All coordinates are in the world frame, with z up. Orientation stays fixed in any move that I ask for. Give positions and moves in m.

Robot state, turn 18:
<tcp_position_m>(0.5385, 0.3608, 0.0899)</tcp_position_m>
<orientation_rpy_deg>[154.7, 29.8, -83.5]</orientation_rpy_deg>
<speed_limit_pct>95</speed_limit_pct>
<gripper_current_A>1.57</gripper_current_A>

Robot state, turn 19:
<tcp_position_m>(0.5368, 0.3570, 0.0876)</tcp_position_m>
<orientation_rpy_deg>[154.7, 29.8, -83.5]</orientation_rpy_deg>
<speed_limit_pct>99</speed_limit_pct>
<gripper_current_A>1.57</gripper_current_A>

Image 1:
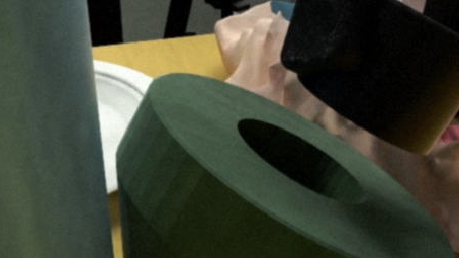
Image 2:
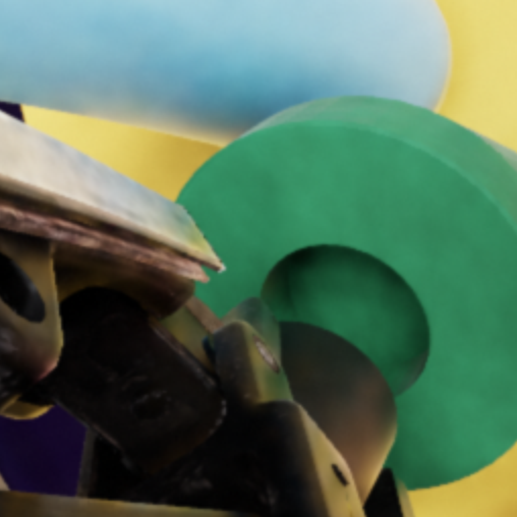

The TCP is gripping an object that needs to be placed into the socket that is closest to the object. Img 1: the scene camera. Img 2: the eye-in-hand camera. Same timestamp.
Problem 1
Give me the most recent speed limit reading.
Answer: 99%
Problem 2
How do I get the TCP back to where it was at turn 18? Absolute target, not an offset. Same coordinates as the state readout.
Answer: (0.5385, 0.3608, 0.0899)
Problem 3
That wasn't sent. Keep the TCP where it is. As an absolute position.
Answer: (0.5368, 0.3570, 0.0876)
